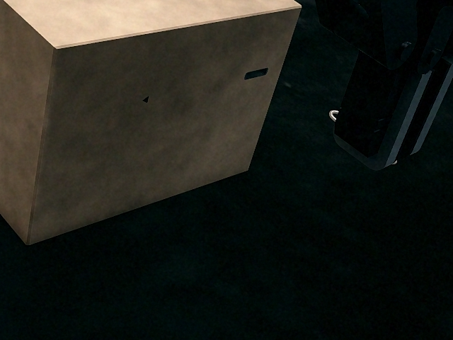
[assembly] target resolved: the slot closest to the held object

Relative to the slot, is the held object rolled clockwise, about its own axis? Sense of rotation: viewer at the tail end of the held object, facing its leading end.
yes
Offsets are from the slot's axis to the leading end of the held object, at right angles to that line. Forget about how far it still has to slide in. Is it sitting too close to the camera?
No
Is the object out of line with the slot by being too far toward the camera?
No
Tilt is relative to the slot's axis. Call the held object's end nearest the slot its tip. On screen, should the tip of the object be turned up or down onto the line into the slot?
down
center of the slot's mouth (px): x=256, y=73
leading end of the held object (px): x=331, y=110
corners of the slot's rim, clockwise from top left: x=247, y=72, x=267, y=68, x=265, y=74, x=245, y=79
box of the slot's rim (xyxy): [245, 68, 267, 79]
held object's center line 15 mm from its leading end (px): x=363, y=137
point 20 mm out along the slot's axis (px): x=294, y=103
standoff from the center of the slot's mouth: 32.1 mm
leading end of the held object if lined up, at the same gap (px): x=319, y=122
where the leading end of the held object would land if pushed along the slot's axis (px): x=268, y=63
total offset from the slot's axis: 6.1 mm
